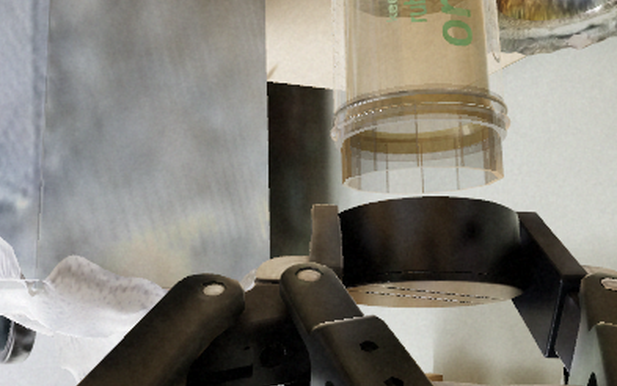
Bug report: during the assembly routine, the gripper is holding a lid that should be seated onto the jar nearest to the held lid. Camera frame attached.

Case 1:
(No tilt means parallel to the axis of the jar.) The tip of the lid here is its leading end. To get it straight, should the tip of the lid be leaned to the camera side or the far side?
Lean it 9° to the camera side.
